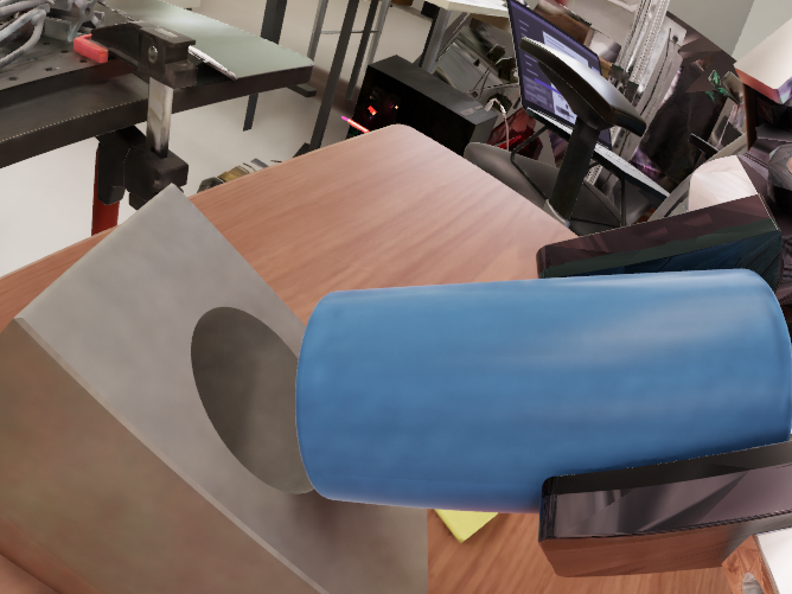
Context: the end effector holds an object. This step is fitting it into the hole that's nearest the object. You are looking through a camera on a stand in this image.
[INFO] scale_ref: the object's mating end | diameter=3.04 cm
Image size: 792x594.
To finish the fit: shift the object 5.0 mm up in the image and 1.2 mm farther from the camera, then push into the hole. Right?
Not yet. Swing the object's back end 27.7° up in the image, pivoting on its leading end. Then make that move, and push it straight in.
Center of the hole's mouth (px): x=268, y=396
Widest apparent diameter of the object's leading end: 207 px
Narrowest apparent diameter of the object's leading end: 74 px
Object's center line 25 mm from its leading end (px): x=509, y=395
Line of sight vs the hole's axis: 59.1°
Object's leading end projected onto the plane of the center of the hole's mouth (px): x=280, y=425
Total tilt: 27.7°
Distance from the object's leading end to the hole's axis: 5.1 mm
